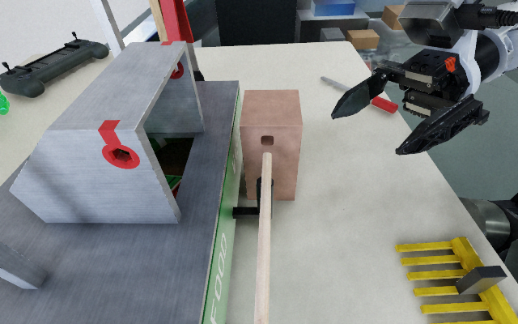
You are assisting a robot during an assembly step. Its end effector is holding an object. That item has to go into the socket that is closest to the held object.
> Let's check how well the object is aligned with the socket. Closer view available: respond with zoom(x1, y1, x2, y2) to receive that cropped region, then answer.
zoom(220, 100, 320, 200)
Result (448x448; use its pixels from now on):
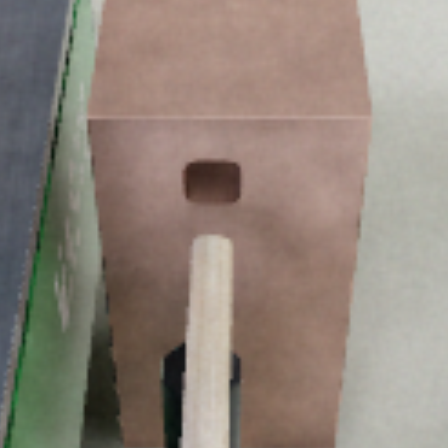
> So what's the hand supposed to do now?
Tilt the object's rear end 5.6° away from the camera, pivoting on its leading end. Move the object 1.7 mm away from the camera. Then guide it straight in.
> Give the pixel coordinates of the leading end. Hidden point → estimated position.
(212, 249)
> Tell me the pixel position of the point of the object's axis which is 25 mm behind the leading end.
(209, 335)
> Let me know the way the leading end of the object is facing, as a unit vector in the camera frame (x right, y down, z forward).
[0.05, -0.64, 0.77]
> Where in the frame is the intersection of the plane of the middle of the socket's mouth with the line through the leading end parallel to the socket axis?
(214, 176)
